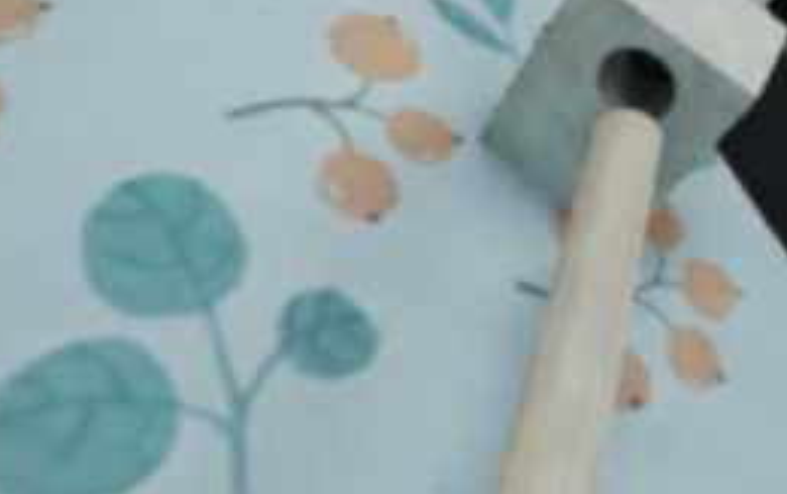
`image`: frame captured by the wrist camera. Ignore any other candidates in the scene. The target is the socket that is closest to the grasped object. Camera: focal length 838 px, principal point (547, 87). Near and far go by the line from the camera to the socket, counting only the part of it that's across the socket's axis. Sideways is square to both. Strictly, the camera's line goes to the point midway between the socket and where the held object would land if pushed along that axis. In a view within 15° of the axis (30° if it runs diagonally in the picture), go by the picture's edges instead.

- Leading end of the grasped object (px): (628, 133)
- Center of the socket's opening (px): (635, 85)
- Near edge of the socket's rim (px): (656, 56)
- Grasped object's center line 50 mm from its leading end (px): (593, 288)
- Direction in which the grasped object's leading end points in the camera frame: [0.22, -0.59, 0.78]
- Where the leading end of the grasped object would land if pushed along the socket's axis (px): (646, 107)

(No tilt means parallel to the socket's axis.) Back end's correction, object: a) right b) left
b

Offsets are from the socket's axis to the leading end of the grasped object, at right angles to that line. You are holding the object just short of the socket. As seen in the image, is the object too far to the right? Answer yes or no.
Yes

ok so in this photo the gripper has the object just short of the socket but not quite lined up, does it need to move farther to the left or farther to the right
farther to the left

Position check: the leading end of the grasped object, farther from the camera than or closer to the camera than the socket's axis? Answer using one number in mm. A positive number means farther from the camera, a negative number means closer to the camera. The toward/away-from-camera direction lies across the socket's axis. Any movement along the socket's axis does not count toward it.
4

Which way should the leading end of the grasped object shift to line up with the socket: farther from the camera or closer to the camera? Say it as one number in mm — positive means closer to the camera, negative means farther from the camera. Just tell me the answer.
4
